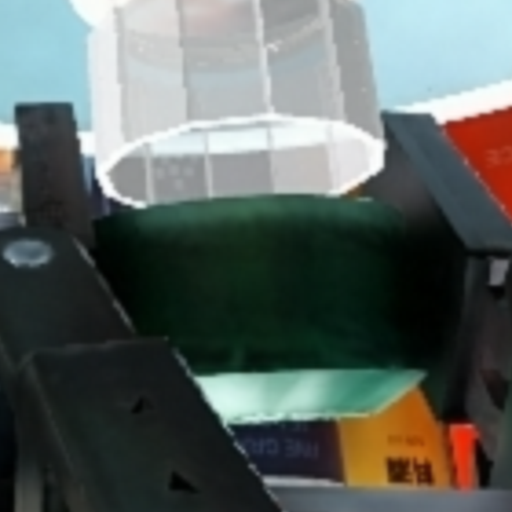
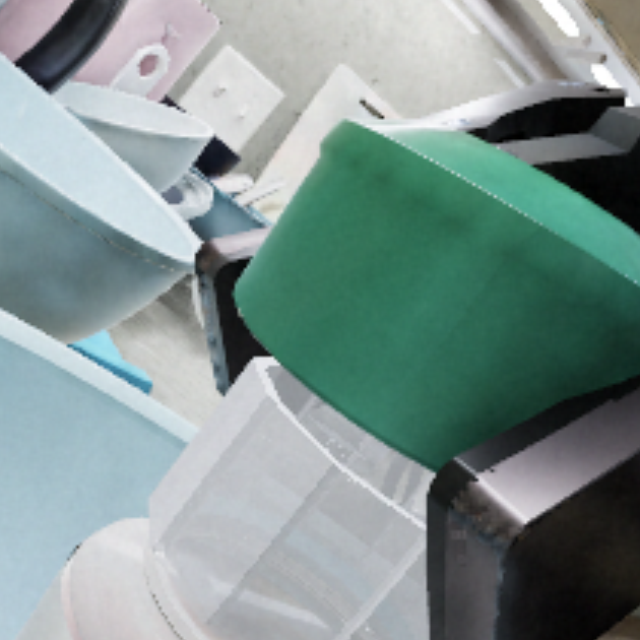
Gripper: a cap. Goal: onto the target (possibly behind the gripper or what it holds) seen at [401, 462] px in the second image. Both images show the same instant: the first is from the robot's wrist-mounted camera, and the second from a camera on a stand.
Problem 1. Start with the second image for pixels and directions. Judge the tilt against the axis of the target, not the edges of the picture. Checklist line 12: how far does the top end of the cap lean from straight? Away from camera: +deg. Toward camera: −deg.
-6°
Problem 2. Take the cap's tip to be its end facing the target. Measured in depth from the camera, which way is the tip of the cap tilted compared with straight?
Away from the camera
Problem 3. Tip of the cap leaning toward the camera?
No
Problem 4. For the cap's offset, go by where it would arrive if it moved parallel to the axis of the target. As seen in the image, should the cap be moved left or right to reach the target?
Right
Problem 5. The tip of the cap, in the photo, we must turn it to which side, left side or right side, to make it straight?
left
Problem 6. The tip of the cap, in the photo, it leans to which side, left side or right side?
right
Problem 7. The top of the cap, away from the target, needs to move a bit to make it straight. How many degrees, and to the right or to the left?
3° to the right
